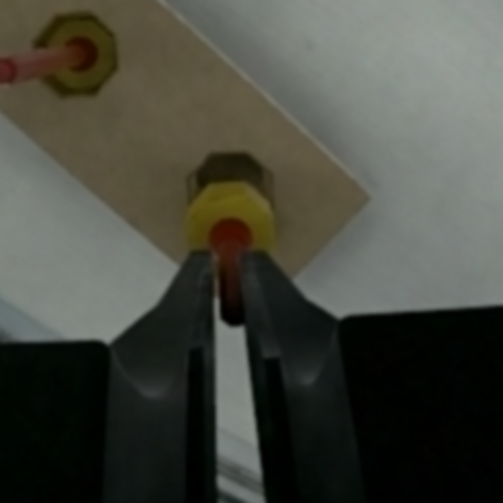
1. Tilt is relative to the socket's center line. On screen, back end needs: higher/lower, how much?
Higher, 4°
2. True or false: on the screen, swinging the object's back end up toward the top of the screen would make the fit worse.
False
